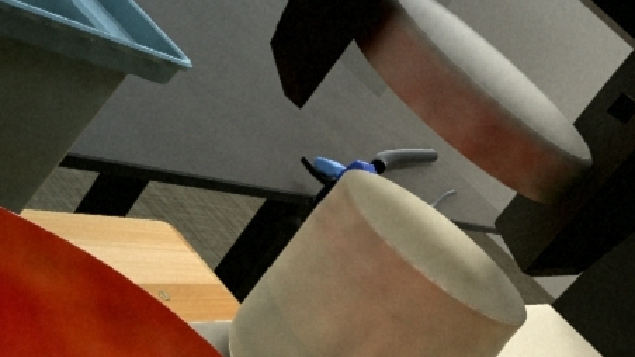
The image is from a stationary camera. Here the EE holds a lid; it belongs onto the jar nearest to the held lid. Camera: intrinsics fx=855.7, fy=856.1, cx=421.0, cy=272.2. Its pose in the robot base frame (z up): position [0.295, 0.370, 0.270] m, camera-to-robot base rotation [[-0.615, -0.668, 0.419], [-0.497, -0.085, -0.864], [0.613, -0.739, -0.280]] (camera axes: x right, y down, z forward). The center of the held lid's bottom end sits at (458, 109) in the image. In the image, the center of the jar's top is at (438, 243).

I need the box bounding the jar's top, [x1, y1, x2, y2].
[345, 167, 528, 323]
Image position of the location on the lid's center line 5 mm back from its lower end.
(478, 86)
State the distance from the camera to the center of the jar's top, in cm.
14.4 cm
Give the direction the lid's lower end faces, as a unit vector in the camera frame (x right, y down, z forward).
[-0.63, 0.69, 0.36]
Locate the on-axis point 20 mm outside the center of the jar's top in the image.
(515, 150)
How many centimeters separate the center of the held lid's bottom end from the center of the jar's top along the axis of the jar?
1.9 cm
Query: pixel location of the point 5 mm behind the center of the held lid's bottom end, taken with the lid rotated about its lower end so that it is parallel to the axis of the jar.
(477, 85)
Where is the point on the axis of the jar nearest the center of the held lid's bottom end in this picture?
(510, 155)
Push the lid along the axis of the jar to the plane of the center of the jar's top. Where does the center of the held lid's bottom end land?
(389, 197)
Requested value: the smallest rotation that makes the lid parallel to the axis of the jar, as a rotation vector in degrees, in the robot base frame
[3, 5, 0]
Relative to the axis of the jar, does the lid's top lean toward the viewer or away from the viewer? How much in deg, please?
toward, 5 deg
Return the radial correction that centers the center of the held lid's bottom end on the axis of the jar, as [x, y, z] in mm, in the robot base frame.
[-11.5, -2.8, 0.0]
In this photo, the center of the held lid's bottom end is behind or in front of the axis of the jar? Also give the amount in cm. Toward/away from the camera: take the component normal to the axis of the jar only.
behind, 0.3 cm
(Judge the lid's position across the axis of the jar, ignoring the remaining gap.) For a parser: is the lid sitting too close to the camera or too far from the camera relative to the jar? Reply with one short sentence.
It is too far from the camera.
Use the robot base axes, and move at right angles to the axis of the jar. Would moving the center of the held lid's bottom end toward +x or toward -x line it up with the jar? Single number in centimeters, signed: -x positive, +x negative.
1.1
